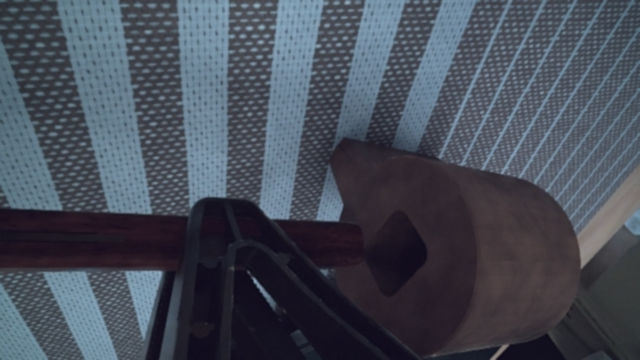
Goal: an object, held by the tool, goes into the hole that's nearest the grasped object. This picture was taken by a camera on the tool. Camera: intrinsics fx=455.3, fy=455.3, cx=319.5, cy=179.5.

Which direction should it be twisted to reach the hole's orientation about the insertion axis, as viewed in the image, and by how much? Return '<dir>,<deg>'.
counterclockwise,32
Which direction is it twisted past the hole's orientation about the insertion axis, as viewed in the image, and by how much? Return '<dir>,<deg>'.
clockwise,32
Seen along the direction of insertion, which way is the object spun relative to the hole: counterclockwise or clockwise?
It's spun clockwise.
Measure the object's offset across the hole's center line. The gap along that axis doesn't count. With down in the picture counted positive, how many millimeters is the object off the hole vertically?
-1 mm
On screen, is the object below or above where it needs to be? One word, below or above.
above
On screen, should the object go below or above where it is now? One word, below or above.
below
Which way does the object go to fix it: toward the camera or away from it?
Toward the camera, 7 mm.
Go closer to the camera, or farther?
Closer.
